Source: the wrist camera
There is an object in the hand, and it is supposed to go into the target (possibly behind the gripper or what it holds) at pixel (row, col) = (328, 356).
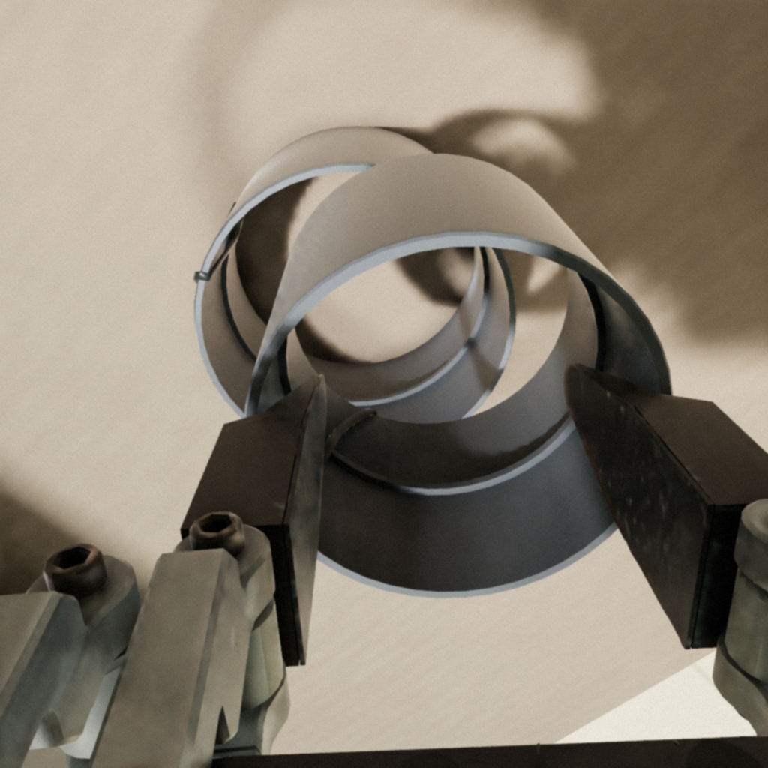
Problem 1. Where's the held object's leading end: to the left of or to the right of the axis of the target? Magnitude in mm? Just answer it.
19.0 mm right
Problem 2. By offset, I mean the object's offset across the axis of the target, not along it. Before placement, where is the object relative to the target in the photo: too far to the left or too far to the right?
It's too far to the right.
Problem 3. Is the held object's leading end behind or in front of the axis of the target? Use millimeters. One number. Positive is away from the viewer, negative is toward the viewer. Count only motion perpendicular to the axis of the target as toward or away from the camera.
-14.0
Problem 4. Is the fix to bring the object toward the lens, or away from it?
Away from the lens, 14.0 mm.
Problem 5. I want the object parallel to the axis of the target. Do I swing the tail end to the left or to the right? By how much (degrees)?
1 deg right
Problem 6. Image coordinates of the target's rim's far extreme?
(375, 456)
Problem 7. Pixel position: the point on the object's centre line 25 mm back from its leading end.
(437, 350)
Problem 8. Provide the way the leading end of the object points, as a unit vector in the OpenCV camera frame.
[-0.02, -0.47, 0.88]
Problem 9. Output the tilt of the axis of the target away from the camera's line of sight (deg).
23
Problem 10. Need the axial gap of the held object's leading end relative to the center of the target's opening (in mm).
24.1
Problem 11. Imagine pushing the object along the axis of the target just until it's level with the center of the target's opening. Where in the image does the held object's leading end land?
(419, 272)
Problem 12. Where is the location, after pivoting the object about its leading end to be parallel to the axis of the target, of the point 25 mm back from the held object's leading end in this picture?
(439, 349)
